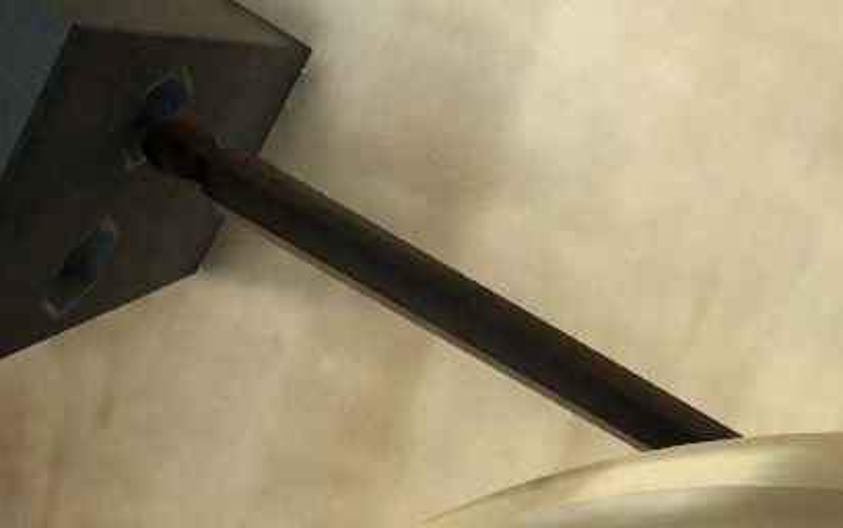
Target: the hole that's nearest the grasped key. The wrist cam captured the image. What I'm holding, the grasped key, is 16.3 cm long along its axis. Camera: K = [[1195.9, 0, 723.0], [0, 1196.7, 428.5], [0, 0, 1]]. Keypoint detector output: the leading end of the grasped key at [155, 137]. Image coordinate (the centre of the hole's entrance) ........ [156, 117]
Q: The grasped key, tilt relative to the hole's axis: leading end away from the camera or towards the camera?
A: away
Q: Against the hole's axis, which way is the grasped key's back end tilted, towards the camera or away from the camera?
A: towards
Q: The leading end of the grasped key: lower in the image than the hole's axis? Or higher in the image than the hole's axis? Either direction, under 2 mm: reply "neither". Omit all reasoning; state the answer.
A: lower
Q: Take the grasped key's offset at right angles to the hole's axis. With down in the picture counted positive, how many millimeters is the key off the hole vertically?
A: 2.4 mm
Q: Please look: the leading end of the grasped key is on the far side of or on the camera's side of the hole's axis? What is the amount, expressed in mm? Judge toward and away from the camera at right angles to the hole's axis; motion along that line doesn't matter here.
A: 3.3 mm to the camera's side
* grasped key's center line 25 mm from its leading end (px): [329, 238]
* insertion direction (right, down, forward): [-0.84, -0.49, -0.21]
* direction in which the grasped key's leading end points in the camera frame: [-0.85, -0.50, -0.15]
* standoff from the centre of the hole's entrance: 2.0 mm
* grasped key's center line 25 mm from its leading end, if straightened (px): [331, 239]
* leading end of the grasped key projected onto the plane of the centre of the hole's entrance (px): [140, 129]
